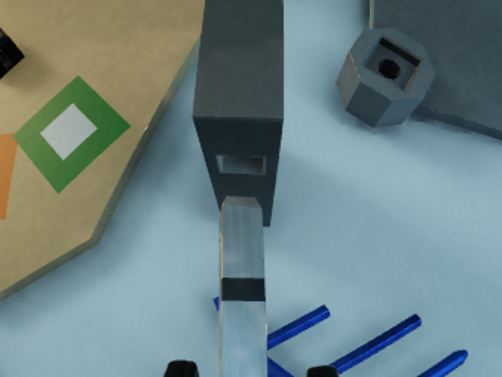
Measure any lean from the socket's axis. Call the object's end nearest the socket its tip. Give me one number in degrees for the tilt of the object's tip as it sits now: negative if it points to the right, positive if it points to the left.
+4°
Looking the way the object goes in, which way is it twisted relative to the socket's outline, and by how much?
Clockwise, 8°
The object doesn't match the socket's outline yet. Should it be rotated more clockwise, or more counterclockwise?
It should be rotated more counterclockwise.
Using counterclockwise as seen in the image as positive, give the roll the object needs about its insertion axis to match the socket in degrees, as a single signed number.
8
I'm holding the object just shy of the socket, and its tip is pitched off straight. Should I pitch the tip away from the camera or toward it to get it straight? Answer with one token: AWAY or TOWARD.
TOWARD
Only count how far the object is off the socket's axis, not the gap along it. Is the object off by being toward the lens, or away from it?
Away from the lens, 2 mm.
